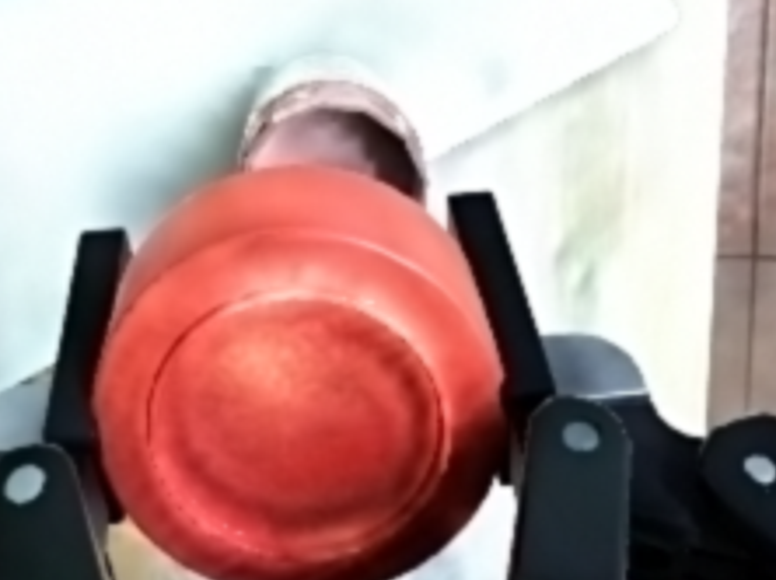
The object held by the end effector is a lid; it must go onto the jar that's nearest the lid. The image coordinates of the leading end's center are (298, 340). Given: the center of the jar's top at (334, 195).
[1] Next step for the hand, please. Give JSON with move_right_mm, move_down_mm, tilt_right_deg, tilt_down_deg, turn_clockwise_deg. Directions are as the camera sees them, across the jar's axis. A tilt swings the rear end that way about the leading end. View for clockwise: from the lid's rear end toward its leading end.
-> {"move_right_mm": 9.1, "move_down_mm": 5.2, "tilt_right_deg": 0, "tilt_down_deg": -10, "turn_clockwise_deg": 0}
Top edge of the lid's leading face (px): (299, 163)
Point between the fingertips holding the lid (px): (292, 238)
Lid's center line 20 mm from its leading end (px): (299, 426)
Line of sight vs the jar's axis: 14°
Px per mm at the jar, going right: 3.9

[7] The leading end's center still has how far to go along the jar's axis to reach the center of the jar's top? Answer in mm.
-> Hard to tell when looking along the axis: about 90 to 117 mm. A look from the side would help.
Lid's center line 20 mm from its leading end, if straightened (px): (298, 401)
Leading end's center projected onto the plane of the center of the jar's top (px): (299, 175)
